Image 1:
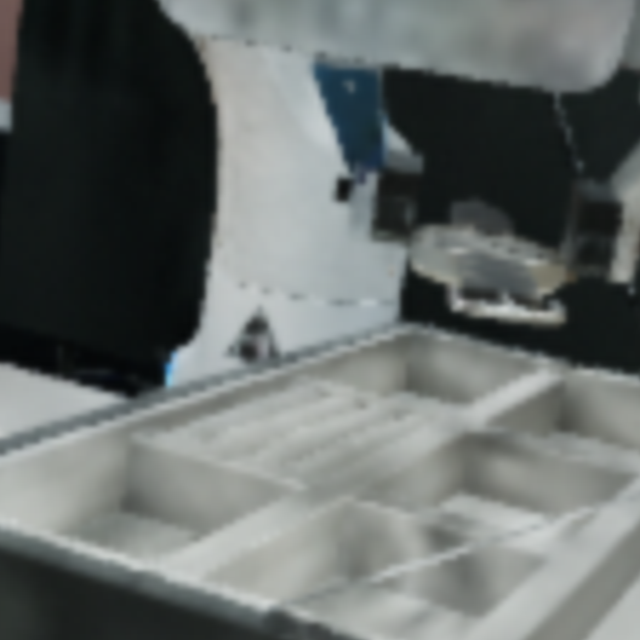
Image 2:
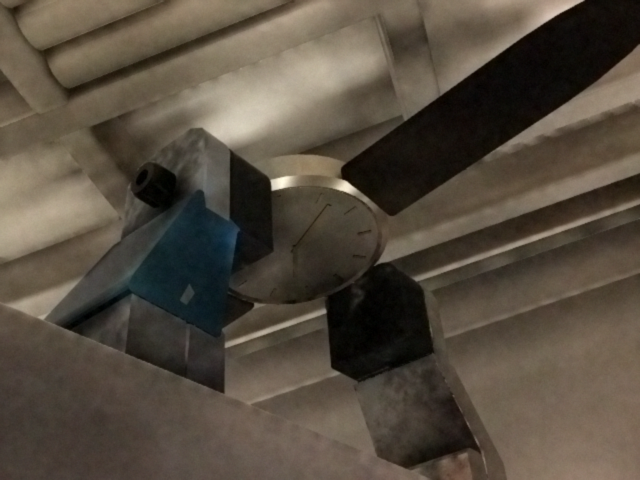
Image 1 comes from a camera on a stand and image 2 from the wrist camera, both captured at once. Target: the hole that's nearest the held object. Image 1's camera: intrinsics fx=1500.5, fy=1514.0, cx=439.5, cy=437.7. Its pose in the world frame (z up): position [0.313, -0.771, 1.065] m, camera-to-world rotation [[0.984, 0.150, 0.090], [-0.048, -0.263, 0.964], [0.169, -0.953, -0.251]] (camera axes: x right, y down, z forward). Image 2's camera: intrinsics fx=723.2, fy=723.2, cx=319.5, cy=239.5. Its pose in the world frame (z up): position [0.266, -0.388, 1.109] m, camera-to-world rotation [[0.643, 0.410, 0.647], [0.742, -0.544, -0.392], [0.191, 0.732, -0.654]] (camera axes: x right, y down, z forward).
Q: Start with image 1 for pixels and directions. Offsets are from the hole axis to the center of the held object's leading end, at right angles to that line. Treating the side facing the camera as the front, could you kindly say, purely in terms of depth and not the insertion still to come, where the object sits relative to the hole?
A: Behind it
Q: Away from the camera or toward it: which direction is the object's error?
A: Away from the camera.
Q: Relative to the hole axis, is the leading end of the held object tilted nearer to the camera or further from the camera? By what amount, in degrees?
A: Further, 1.4°
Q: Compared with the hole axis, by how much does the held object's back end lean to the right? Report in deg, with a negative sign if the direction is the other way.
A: -0.6
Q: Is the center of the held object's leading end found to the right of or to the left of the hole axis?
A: Left
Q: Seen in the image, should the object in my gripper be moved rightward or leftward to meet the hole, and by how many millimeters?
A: Rightward, 14 mm
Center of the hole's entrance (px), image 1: (513, 478)
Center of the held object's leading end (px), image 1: (483, 278)
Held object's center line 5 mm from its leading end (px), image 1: (487, 256)
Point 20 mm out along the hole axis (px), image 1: (529, 391)
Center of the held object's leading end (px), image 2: (289, 218)
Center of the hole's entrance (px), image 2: (268, 142)
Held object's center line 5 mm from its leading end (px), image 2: (292, 238)
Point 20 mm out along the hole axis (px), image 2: (281, 200)
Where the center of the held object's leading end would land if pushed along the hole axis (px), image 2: (259, 86)
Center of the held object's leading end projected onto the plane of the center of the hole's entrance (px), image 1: (452, 457)
